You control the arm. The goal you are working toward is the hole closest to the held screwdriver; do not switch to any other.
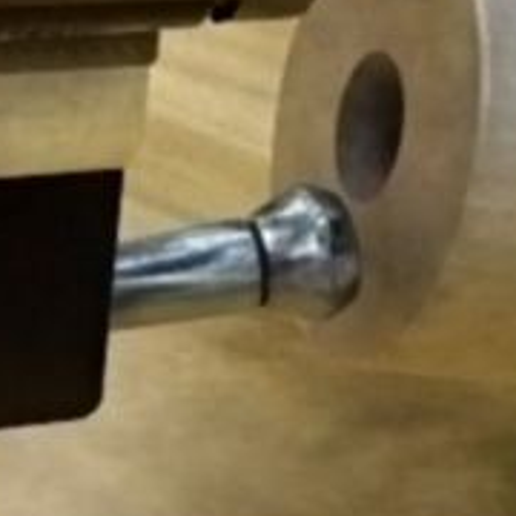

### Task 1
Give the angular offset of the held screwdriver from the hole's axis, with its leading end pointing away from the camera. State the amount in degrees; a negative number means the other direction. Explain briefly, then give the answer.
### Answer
If it were straight, the held screwdriver would be seen about 64° from end-on
It's seen about 74° from end-on
Its back end leans 74 - 64 = 10° away from the camera, so its leading end points toward the camera
Final answer: -10

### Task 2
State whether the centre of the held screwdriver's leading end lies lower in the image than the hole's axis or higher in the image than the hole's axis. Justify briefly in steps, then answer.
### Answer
Leading end at [346, 247], hole at [368, 127]
Gap along the axis ≈ 3.1 mm
Pushed straight in, it lands at [381, 251]
Its miss has a component of 121.8 px down in the image
Scale that way ≈ 12.47 px/mm
Offset = 121.8 / 12.47 = 9.8 mm
Final answer: lower

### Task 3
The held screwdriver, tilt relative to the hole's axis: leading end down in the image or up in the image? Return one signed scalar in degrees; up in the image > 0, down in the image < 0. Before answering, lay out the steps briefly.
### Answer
Leading end at [346, 247]
10 mm back along its center line: [224, 268]
If it were straight, that would be at [231, 234]
The difference has a component of 35.2 px down in the image
At about 13.0 px/mm, that's 35.2 / 13.0 = 2.7 mm
Its back end leans asin(2.7 / 10) = 16° that way, so its leading end points up in the image
Final answer: 16

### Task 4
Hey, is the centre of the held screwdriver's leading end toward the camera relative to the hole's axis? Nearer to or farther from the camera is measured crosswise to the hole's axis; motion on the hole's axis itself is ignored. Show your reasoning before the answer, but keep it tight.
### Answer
Leading end at [346, 247], hole at [368, 127]
Gap along the axis ≈ 3.1 mm
Pushed straight in, it lands at [381, 251]
Its miss has a component of 28.4 px toward the camera
Scale that way ≈ 5.41 px/mm
Offset = 28.4 / 5.41 = 5.2 mm
Final answer: yes

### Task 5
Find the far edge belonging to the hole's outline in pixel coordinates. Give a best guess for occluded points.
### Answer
[336, 124]

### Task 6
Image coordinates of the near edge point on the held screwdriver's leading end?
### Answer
[364, 253]

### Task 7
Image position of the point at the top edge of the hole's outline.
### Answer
[378, 50]

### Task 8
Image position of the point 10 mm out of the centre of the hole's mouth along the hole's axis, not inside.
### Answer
[257, 111]

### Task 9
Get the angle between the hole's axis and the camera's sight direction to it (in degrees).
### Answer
64°

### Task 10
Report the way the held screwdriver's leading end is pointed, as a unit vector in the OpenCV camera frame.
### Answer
[0.94, -0.11, 0.33]
